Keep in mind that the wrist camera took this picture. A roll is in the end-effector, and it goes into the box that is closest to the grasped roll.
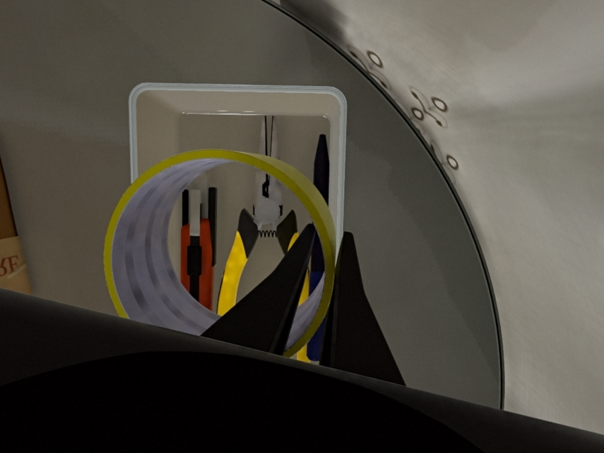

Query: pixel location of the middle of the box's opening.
(236, 259)
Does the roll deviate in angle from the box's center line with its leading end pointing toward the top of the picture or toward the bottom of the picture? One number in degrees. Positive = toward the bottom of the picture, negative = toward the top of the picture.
-2.3
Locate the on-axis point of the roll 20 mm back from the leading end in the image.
(235, 253)
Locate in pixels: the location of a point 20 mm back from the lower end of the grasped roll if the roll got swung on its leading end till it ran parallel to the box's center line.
(239, 251)
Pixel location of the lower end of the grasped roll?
(247, 243)
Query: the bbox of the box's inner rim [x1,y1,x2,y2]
[131, 87, 342, 417]
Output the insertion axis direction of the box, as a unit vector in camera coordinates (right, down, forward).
[0.01, -0.11, 0.99]
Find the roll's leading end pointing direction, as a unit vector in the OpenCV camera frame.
[0.09, -0.15, 0.98]
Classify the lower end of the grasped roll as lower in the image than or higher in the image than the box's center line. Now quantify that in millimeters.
higher, 9.8 mm
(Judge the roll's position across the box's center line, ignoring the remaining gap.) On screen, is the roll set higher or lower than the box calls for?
higher
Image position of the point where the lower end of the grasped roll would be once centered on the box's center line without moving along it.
(232, 264)
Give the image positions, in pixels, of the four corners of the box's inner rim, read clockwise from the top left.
(131, 87), (342, 91), (332, 417), (140, 412)
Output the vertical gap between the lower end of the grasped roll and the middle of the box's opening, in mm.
10.2 mm
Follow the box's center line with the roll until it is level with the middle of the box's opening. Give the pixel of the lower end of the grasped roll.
(250, 240)
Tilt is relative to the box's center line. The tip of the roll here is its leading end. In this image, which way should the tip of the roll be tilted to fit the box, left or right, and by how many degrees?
Left, 4.6 degrees
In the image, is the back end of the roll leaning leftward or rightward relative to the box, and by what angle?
Leftward, 4.6°
